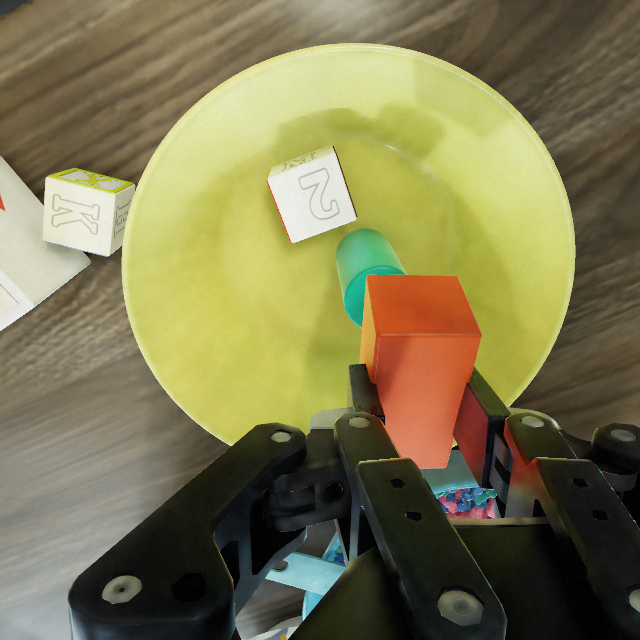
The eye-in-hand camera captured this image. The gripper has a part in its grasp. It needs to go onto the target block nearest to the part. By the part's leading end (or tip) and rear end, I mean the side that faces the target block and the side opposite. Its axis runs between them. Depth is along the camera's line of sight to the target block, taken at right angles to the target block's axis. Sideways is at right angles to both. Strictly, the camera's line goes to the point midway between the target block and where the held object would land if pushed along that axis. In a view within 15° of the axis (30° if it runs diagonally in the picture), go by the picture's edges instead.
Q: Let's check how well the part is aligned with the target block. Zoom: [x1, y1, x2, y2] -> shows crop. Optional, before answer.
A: [270, 220, 550, 500]
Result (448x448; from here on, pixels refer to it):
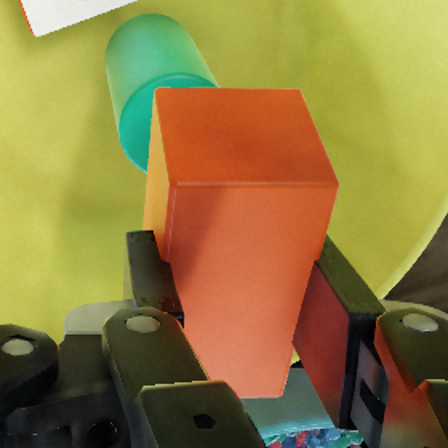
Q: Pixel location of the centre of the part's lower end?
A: [210, 200]
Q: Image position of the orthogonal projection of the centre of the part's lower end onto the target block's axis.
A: [195, 181]
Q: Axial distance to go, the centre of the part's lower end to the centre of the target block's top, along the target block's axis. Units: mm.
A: 31 mm
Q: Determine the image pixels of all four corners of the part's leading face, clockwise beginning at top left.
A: [153, 84], [301, 85], [256, 294], [136, 295]
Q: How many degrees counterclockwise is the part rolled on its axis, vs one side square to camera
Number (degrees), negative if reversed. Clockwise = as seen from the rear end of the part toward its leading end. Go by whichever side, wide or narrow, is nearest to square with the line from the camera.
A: -15
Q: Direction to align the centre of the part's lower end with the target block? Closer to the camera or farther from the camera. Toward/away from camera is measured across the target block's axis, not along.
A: Closer
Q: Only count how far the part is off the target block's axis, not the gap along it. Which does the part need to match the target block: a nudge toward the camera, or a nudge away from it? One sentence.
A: It needs a nudge toward the camera.
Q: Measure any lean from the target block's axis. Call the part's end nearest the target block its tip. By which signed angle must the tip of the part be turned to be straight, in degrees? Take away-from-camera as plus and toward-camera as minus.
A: +14°
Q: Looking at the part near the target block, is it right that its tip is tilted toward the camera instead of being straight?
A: Yes
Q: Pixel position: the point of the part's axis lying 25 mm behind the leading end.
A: [228, 286]
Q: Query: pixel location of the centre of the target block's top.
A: [176, 128]
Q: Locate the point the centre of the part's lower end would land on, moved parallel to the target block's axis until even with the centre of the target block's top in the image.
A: [189, 145]
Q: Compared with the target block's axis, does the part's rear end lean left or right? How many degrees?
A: Left, 6°
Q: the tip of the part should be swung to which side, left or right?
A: left
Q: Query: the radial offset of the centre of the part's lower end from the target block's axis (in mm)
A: 6 mm
